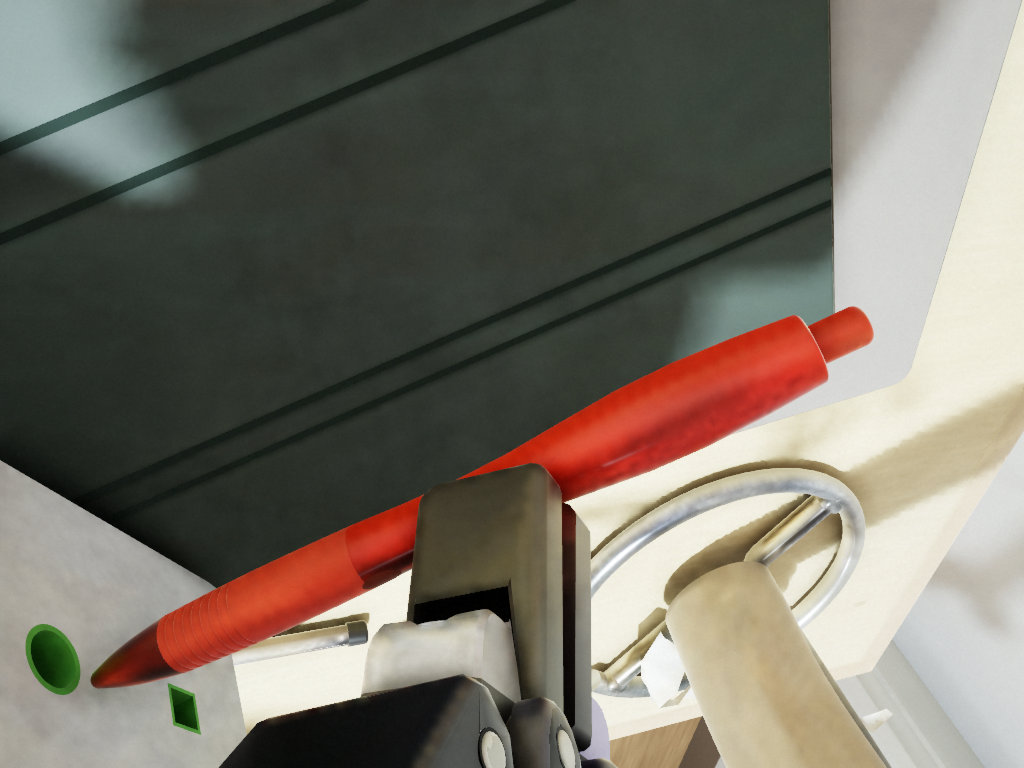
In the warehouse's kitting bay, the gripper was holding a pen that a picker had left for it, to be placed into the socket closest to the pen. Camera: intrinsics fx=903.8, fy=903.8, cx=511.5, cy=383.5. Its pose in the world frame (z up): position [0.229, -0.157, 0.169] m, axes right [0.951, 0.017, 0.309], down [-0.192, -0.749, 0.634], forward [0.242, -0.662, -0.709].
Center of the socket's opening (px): [53, 658]
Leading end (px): [95, 681]
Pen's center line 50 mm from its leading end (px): [333, 570]
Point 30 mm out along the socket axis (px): [201, 578]
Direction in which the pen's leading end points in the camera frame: [-0.88, 0.43, 0.18]
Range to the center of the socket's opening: 18.4 cm
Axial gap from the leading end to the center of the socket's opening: 2.9 mm
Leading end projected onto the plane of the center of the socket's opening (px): [81, 688]
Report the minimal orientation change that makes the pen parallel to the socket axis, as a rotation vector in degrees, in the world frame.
[-3, 7, -4]
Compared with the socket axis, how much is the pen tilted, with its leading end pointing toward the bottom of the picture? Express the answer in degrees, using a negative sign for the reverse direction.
-3
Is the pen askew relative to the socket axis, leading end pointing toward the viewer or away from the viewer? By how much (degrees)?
Away, 8°
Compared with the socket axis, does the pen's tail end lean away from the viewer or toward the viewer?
Toward
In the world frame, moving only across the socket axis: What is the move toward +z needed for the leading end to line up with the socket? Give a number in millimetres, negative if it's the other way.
-2.9
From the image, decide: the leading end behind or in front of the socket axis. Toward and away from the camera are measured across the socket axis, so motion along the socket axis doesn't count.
Behind
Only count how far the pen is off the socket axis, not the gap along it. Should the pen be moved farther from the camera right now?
No
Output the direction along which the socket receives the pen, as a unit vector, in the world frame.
[-0.92, -0.40, 0.00]
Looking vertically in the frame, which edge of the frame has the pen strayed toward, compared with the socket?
The bottom edge
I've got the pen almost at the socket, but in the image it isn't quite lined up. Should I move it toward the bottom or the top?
top
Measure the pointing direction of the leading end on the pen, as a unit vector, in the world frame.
[-0.88, -0.46, -0.13]
